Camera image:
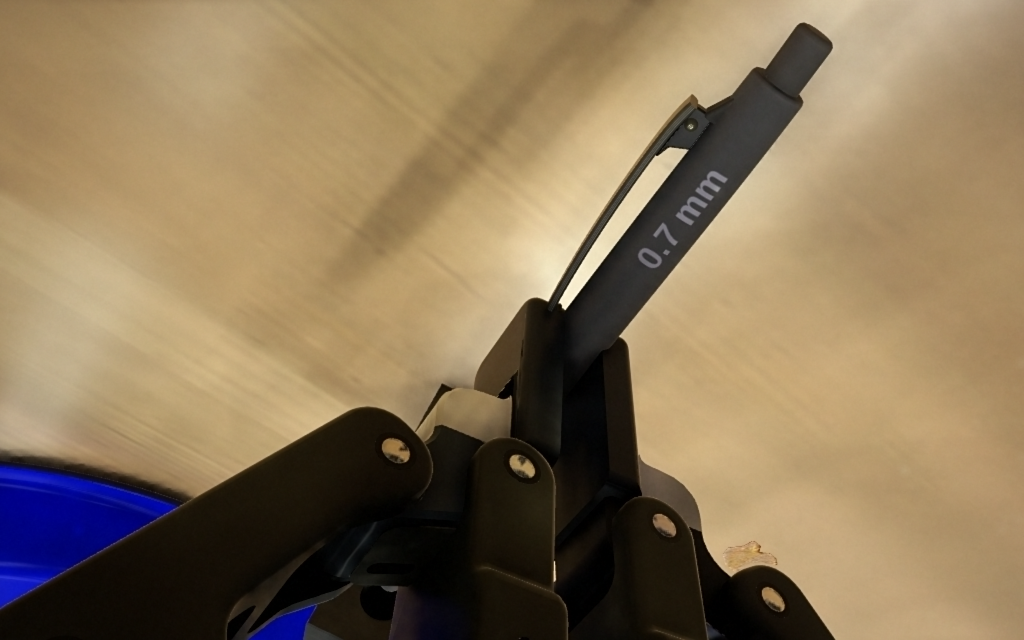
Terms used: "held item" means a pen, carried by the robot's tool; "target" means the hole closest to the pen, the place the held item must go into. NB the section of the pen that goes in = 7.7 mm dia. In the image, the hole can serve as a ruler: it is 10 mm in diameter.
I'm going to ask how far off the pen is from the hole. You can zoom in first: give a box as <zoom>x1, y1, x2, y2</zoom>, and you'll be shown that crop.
<zoom>320, 520, 420, 620</zoom>
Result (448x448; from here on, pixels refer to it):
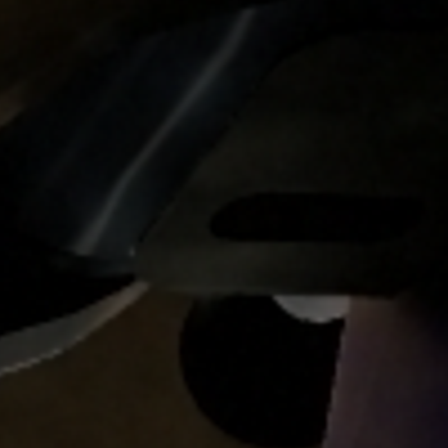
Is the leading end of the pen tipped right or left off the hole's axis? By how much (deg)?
15 degrees left
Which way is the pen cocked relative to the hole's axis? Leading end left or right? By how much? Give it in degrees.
15 degrees left
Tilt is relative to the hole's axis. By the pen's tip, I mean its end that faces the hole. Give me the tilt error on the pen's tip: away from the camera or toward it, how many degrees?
Toward the camera, 15°
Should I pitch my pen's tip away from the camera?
Yes.
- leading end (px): (304, 289)
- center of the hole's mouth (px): (283, 351)
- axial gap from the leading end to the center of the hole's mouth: 6.8 mm
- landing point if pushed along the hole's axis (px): (285, 352)
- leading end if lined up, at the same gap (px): (302, 288)
